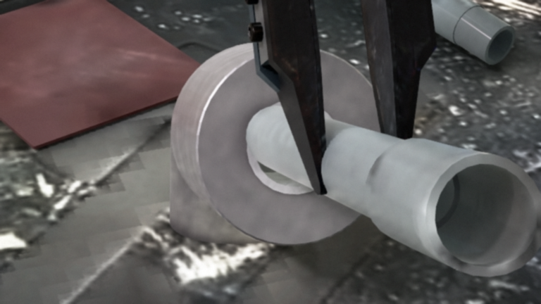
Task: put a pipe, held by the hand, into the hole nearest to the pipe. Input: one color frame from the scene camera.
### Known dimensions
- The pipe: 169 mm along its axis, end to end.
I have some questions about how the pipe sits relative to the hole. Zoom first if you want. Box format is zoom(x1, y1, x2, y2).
zoom(150, 40, 390, 280)
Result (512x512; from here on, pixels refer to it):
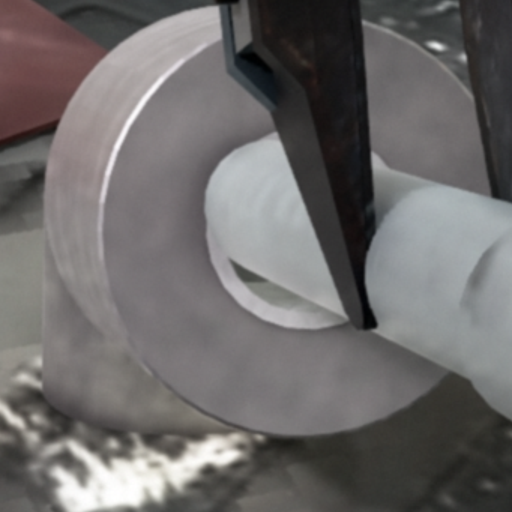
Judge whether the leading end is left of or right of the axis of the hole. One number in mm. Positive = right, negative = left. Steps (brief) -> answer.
Leading end at (272, 206), hole at (309, 228)
Gap along the axis ≈ 2.2 mm
Pushed straight in, it lands at (269, 204)
Its miss has a component of 40.1 px left
Scale that way ≈ 6.36 px/mm
Offset = 40.1 / 6.36 = 6.3 mm
So: -6.3
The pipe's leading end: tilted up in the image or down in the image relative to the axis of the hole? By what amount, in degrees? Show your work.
Leading end at (272, 206)
50 mm back along its center line: (365, 241)
If it were straight, that would be at (359, 241)
The difference has a component of 0.7 px up in the image
At about 7.42 px/mm, that's 0.7 / 7.42 = 0.1 mm
Its back end leans asin(0.1 / 50) = 0° that way
So: 0°
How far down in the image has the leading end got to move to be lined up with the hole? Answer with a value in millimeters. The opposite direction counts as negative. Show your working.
Leading end at (272, 206), hole at (309, 228)
Gap along the axis ≈ 2.2 mm
Pushed straight in, it lands at (269, 204)
Its miss has a component of 24.4 px up in the image
Scale that way ≈ 6.51 px/mm
Offset = 24.4 / 6.51 = 3.7 mm
So: 3.7
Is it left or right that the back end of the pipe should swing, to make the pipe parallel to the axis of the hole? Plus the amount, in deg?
left, 1°
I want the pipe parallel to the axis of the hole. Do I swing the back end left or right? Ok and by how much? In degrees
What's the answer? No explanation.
left, 1°
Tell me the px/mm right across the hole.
6.3
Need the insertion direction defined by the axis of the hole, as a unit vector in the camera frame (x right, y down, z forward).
[-0.23, -0.11, 0.97]
